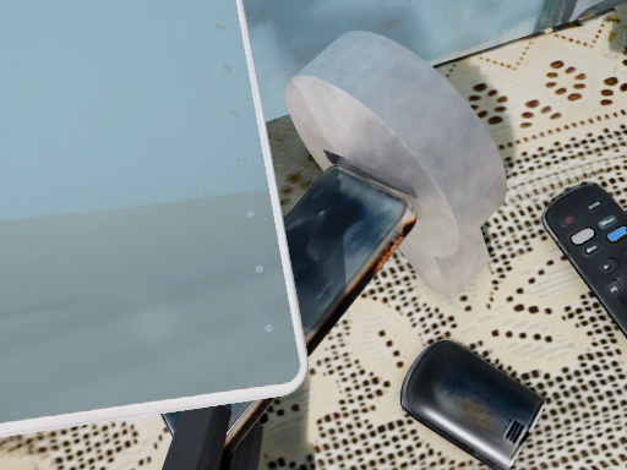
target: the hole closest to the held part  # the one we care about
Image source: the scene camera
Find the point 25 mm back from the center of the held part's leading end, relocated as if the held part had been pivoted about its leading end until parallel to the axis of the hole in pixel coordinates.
(342, 215)
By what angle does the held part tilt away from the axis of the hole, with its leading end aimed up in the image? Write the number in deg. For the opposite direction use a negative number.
7
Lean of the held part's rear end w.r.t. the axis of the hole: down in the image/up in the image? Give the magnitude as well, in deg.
7° down
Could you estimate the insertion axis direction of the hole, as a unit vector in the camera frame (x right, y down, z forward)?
[0.71, -0.67, 0.20]
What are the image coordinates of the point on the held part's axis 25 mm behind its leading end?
(345, 220)
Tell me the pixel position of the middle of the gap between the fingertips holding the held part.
(222, 422)
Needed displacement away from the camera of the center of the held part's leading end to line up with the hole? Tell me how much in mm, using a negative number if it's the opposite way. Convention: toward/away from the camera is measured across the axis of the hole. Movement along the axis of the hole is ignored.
7
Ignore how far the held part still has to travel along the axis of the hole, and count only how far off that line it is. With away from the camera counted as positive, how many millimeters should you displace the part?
7 mm
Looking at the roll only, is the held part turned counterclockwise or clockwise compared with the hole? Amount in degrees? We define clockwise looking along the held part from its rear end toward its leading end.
0°
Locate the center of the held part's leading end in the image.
(375, 184)
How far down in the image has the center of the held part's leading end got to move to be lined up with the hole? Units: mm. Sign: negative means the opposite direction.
-8
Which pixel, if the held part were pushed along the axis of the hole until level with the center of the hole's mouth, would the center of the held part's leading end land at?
(380, 179)
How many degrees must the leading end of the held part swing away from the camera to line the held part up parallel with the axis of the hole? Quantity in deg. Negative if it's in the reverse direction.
10
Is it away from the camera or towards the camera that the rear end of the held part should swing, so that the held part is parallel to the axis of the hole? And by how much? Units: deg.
10° towards
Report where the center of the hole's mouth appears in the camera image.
(366, 172)
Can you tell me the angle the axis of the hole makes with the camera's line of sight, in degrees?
71
